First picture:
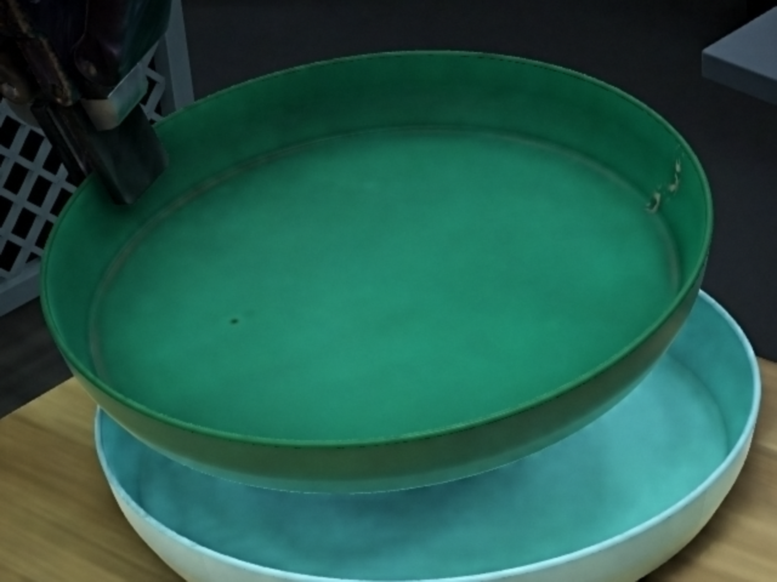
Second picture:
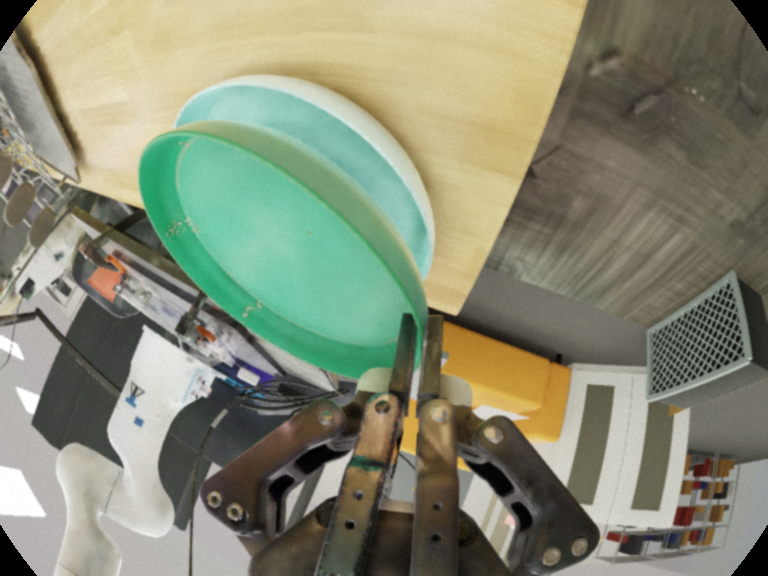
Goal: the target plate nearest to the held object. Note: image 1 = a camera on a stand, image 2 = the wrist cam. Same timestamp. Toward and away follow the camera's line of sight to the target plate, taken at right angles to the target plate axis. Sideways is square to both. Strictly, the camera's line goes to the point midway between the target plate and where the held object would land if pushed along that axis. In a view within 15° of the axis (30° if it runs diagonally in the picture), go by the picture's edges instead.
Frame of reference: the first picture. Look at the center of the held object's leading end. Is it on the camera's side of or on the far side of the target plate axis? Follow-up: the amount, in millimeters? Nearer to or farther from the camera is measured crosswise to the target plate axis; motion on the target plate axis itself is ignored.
9.5 mm to the far side

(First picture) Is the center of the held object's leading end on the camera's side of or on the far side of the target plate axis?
Far side

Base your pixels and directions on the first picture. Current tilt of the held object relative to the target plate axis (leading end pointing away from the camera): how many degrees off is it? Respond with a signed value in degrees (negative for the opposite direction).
6

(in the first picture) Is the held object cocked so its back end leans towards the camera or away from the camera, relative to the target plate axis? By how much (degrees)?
6° towards

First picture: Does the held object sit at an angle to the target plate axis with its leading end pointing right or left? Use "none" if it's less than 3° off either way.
none

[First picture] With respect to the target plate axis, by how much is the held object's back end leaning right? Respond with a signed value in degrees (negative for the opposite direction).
-2

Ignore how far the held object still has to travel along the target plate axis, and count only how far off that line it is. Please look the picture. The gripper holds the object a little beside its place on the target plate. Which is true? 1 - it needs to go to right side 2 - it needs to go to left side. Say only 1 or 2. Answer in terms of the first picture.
1
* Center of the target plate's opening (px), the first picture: [425, 386]
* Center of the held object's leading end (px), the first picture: [383, 296]
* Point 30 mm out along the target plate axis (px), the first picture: [417, 292]
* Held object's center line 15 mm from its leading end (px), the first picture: [376, 252]
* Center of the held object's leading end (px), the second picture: [281, 258]
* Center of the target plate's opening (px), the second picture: [283, 220]
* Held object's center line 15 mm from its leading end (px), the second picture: [266, 277]
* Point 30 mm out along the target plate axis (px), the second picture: [257, 259]
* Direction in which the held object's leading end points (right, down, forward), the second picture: [0.40, -0.75, 0.53]
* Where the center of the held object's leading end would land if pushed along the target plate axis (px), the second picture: [302, 226]
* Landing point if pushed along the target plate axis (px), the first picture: [390, 371]

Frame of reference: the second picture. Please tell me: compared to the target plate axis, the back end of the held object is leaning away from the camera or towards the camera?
Towards

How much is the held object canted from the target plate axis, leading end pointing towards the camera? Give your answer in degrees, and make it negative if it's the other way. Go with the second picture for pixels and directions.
-4
